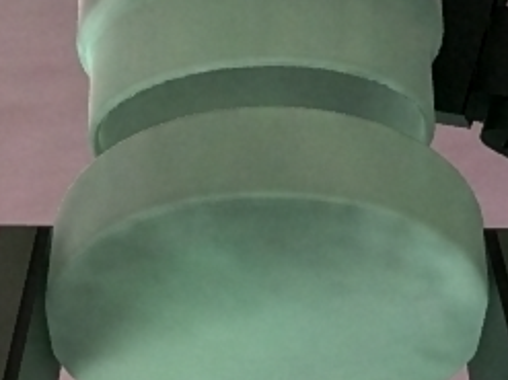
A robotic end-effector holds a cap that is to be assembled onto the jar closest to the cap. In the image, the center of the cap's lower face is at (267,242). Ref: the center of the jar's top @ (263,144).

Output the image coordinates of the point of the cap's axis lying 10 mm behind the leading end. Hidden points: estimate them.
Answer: (268,307)

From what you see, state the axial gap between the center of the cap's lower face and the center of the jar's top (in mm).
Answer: 14.9

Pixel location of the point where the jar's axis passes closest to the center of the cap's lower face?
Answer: (265,248)

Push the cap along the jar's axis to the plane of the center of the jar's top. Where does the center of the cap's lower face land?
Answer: (264,136)

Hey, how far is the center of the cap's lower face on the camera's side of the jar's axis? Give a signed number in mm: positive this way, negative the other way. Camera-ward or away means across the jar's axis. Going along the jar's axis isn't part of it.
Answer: +2.3

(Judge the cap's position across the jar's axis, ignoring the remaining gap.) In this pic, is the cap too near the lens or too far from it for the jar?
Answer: Too near

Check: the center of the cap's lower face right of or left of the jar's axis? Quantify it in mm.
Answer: 0.2 mm right

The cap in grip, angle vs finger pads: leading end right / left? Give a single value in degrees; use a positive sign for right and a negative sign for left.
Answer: -1

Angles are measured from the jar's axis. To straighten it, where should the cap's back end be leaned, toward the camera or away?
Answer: It should be leaned away from the camera.

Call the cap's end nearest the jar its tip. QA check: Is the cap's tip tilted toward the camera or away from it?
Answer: The tip is tilted 15° away from the camera.

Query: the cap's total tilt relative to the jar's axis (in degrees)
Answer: 15
